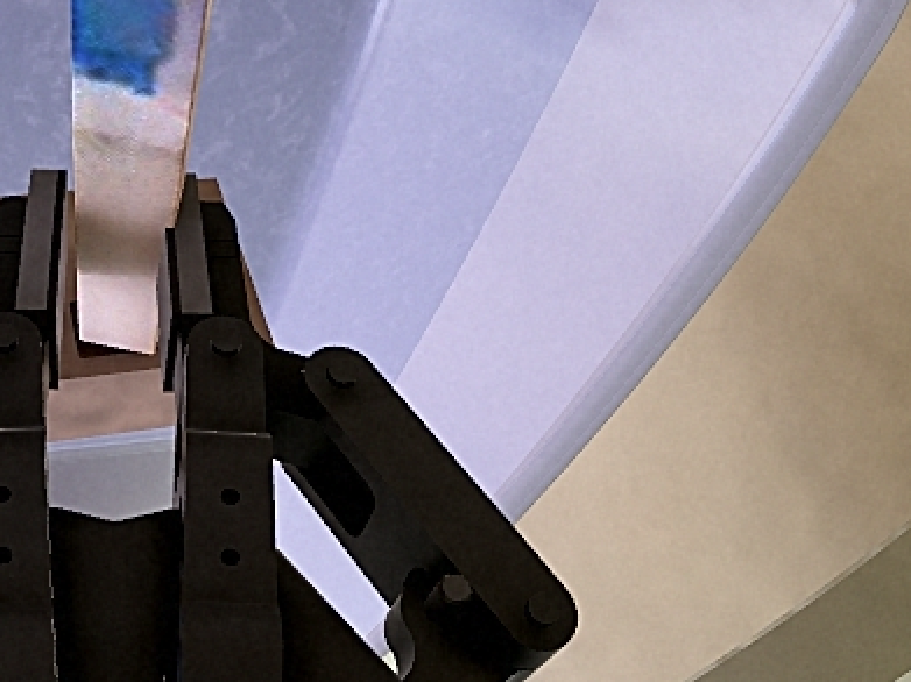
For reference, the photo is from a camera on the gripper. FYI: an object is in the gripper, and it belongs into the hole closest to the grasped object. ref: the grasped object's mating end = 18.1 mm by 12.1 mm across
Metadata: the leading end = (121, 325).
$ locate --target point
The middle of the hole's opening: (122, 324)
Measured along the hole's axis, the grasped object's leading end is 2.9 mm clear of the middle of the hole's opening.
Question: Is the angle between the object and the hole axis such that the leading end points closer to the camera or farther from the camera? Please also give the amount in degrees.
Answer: 14° farther
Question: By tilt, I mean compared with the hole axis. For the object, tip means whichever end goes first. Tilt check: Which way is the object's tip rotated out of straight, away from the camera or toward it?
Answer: The tip is rotated 14° away from the camera.
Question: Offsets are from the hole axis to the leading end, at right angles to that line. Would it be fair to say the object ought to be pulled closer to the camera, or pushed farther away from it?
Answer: pushed
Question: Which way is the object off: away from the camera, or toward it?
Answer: toward
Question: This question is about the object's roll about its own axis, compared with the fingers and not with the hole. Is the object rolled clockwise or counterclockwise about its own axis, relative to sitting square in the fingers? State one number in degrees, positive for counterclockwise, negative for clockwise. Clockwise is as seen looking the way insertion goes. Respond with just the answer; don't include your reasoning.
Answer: -11
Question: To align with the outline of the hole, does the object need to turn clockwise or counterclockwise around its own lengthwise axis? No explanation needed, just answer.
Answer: counterclockwise
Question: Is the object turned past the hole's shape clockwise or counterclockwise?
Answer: clockwise
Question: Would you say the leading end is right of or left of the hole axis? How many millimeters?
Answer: 0.1 mm left
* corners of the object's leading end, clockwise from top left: (89, 295), (163, 310), (154, 356), (78, 341)
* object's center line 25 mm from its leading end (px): (125, 276)
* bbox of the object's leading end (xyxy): [78, 295, 163, 356]
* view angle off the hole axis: 39°
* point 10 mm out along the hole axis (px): (123, 297)
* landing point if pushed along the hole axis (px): (121, 333)
